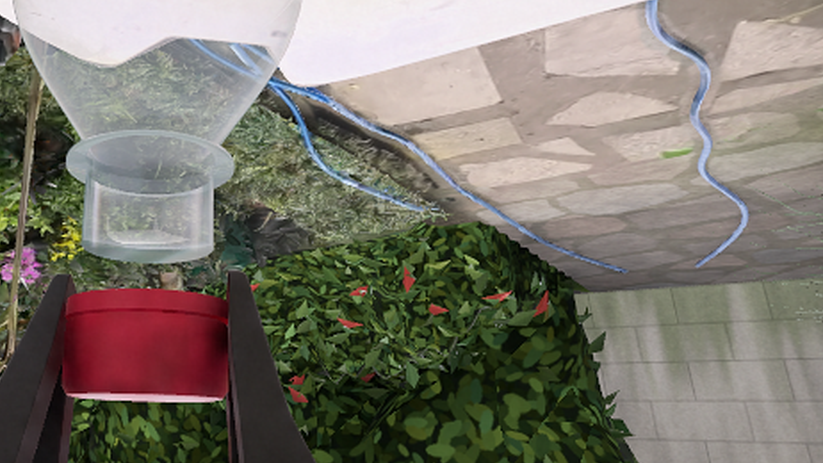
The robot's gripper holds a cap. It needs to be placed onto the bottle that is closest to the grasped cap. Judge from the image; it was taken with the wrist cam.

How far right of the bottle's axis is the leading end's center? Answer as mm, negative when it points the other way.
1
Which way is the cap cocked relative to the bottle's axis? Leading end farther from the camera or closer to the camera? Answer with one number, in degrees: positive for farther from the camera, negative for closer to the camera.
-1
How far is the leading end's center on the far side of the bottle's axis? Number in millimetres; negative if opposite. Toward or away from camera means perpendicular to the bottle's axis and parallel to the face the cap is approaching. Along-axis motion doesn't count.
9
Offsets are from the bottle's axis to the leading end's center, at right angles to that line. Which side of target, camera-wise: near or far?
Far.
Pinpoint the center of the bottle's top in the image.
(147, 247)
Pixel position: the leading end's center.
(147, 303)
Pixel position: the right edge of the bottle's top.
(213, 250)
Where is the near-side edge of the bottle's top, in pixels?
(147, 229)
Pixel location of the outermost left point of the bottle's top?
(80, 245)
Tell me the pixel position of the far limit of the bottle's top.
(146, 263)
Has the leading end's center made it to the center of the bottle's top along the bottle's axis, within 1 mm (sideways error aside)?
No
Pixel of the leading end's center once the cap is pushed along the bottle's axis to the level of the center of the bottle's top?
(149, 259)
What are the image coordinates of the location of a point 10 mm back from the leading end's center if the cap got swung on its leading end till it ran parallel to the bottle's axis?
(145, 355)
